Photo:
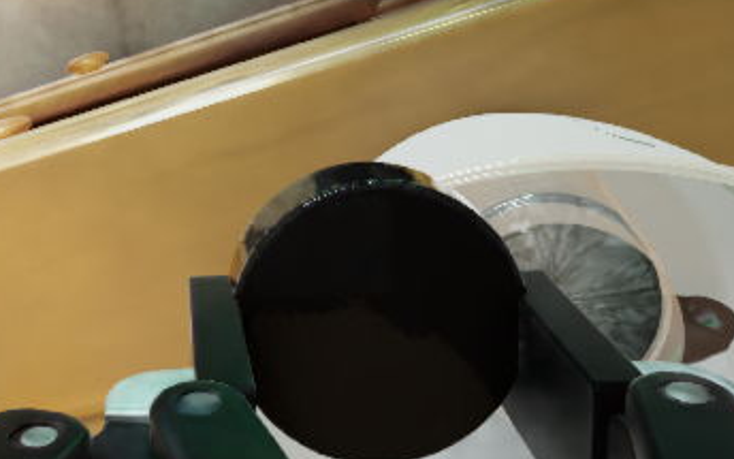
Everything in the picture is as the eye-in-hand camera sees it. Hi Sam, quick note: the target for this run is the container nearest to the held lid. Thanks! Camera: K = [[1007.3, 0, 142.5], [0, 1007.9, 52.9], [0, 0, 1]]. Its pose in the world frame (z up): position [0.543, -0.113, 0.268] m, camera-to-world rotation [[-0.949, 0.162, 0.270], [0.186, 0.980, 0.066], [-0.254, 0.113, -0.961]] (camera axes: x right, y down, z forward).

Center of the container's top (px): (551, 303)
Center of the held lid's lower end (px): (364, 296)
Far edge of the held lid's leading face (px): (384, 424)
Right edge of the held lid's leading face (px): (503, 272)
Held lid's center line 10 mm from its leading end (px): (377, 321)
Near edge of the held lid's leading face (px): (343, 162)
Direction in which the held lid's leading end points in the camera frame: [0.02, -0.14, 0.99]
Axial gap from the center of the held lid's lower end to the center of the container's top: 41.8 mm

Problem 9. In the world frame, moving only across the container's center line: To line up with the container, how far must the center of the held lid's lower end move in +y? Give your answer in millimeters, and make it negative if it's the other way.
+19.4

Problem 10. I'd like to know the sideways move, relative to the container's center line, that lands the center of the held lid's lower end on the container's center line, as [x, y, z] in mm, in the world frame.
[-30.8, 19.4, 0.0]

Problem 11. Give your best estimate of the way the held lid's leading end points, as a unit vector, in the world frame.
[0.22, -0.07, -0.97]

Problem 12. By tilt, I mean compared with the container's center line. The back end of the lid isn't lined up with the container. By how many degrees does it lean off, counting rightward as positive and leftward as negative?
+13°

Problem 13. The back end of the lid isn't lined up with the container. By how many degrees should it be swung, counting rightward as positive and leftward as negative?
-13°

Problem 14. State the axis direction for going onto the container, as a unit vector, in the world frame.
[0.00, 0.00, -1.00]

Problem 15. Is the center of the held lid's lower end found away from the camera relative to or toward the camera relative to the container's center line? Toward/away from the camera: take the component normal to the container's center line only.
Toward

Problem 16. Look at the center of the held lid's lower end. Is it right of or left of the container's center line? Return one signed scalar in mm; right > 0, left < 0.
-31.1

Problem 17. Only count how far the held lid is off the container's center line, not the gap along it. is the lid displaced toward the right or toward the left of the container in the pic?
toward the left

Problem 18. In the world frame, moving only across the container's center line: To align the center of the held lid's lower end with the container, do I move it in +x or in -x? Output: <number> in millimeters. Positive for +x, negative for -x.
-30.8

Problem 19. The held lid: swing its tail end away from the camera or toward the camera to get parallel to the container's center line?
Toward
